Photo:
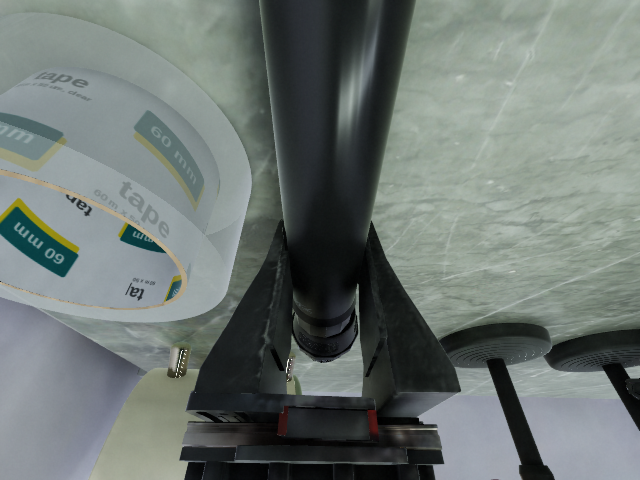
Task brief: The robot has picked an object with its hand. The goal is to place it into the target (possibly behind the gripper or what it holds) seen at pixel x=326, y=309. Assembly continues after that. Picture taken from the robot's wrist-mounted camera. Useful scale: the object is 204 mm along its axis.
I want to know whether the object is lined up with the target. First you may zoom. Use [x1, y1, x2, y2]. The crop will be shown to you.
[140, 70, 430, 360]
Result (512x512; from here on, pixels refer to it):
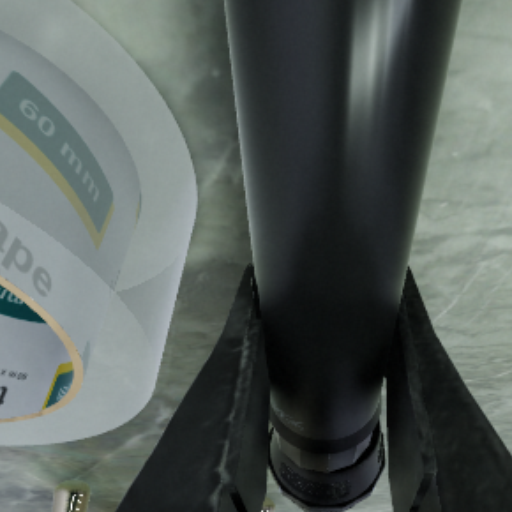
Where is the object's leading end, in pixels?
(323, 423)
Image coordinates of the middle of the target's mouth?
(328, 423)
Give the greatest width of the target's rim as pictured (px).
103
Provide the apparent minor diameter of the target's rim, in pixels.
94
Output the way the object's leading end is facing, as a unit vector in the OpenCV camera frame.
[-0.01, 0.62, 0.78]
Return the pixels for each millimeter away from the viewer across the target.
2.4
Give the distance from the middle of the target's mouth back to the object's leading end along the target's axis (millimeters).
4.2
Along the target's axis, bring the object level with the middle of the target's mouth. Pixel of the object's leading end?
(322, 428)
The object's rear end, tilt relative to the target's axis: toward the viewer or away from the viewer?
Toward
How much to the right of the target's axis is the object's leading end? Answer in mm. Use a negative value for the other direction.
-2.0
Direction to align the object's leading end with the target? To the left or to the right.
Right
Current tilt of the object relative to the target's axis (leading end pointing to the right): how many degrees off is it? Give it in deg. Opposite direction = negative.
0
